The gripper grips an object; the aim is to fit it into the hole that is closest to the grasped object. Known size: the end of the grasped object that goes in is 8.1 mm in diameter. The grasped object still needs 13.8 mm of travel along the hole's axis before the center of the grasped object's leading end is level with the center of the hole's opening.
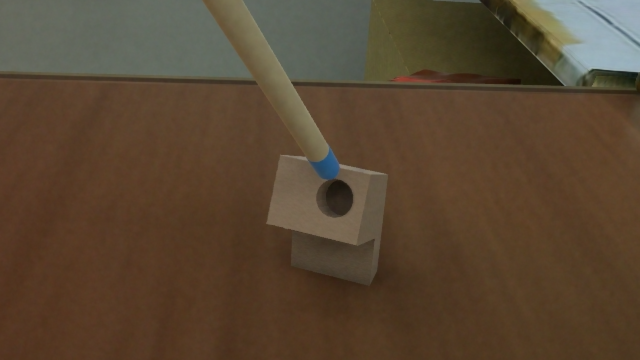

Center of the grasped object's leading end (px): (330, 171)
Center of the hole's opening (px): (334, 198)
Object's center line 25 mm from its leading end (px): (306, 134)
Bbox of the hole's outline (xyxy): [316, 179, 353, 217]
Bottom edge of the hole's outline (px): (334, 217)
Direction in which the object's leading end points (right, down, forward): [0.29, 0.43, 0.85]
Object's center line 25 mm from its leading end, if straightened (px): (307, 171)

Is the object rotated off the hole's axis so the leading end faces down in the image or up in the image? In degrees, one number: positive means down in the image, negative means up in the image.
26

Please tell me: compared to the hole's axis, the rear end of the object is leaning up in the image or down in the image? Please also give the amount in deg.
Up, 26 degrees

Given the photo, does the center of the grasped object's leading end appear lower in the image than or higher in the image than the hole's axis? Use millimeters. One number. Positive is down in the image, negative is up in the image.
-9.2

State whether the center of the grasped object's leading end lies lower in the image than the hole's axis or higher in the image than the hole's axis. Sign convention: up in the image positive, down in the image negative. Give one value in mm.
9.2

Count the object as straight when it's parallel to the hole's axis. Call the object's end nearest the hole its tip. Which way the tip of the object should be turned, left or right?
It should be turned to the left.

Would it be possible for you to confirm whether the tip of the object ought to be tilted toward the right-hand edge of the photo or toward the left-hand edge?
It ought to be tilted toward the left-hand edge.
